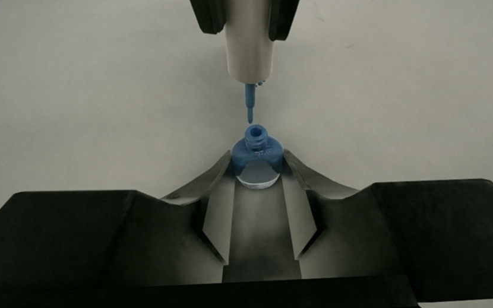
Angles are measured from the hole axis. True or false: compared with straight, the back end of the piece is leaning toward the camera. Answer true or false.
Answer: true
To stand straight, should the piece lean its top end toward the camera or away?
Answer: away
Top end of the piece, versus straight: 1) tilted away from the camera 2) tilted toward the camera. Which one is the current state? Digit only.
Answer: 2
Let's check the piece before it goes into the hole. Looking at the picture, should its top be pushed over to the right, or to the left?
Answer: Left
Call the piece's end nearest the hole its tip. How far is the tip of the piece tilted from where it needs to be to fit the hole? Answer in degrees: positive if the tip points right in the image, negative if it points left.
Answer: -2.4°
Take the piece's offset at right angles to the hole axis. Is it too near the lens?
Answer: No
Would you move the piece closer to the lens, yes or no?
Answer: Yes
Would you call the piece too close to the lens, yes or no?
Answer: No
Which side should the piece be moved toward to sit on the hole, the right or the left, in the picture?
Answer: right
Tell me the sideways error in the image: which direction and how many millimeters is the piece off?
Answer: Left, 3 mm
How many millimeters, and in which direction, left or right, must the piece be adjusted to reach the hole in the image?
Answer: 3 mm, right
